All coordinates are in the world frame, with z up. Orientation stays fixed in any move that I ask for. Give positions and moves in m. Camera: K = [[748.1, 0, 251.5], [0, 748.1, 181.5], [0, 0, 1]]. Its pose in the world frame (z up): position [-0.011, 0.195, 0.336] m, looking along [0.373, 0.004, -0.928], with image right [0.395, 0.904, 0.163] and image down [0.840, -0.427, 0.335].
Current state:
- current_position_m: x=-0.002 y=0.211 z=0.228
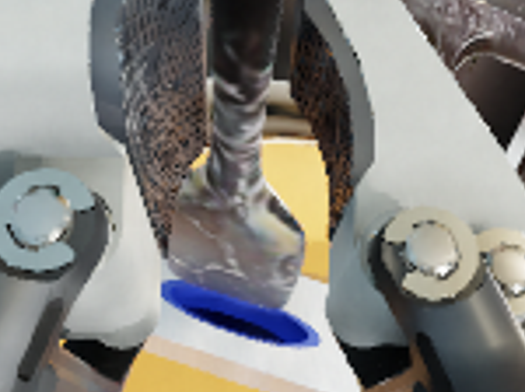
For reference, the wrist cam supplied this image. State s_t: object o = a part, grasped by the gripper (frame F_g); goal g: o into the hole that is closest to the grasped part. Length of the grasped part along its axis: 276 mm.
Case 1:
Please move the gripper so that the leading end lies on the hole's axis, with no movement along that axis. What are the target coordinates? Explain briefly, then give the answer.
Now at x=-0.002 y=0.211 z=0.228
Move by x=0.005 y=0.002 z=0.004
x: -0.002 + 0.005 = 0.003
y: 0.211 + 0.002 = 0.213
z: 0.228 + 0.004 = 0.232
Answer: x=0.003 y=0.213 z=0.232
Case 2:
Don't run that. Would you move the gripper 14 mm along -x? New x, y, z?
x=-0.016 y=0.211 z=0.228
